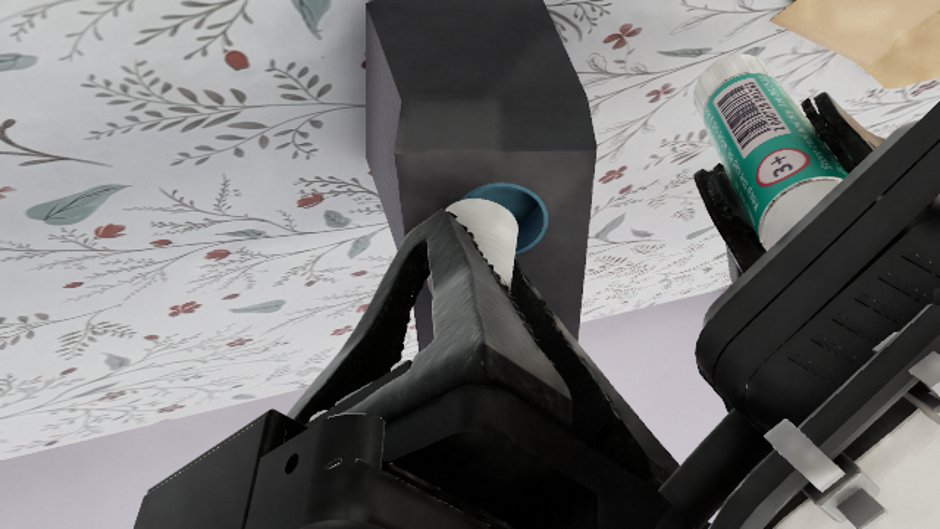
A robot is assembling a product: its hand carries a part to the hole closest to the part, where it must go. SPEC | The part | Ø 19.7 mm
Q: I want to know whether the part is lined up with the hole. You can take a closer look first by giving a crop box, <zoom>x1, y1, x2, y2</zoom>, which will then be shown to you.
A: <zoom>360, 80, 570, 290</zoom>
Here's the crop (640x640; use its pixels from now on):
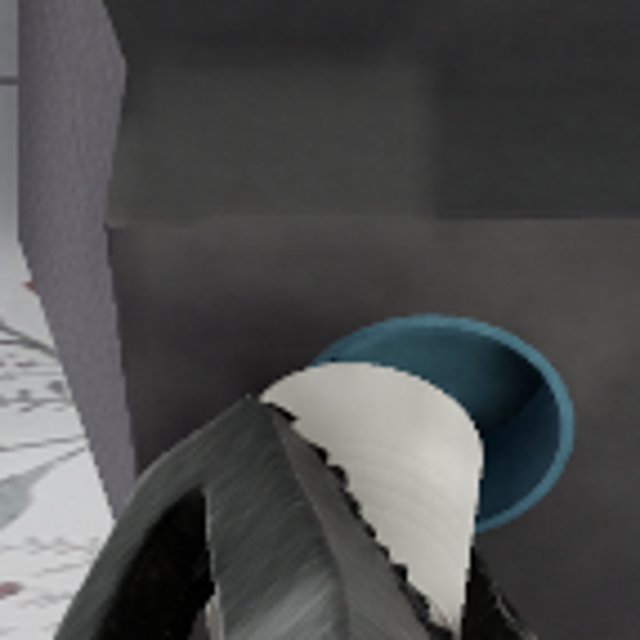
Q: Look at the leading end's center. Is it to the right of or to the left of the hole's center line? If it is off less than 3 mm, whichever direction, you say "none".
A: left
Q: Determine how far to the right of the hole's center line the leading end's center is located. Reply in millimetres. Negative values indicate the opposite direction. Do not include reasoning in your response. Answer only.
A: -5.5
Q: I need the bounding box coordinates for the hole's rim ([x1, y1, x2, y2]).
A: [296, 326, 561, 530]
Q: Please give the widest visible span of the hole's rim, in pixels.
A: 265
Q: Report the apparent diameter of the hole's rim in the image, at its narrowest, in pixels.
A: 203
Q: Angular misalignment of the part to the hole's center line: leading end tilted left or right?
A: right
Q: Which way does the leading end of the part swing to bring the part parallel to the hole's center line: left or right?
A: left
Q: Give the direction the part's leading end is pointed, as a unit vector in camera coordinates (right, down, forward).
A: [0.14, -0.76, 0.63]
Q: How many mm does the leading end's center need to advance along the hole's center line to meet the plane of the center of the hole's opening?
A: 10.1 mm
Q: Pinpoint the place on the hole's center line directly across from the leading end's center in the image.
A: (430, 507)
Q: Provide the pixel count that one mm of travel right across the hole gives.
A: 11.3
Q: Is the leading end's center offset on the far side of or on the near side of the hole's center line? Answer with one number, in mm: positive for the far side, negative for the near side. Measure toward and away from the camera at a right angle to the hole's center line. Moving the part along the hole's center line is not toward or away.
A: -6.9
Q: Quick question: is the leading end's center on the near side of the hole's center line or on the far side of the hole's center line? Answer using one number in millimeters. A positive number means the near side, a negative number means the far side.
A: 6.9
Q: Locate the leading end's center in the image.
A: (364, 446)
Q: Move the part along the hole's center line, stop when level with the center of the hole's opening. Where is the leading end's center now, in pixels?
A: (365, 371)
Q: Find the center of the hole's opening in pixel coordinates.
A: (428, 432)
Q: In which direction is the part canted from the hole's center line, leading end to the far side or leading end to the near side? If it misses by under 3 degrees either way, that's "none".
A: near side
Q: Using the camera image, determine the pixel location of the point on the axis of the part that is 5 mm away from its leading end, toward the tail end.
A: (356, 490)
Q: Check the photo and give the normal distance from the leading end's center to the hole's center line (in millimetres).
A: 8.8
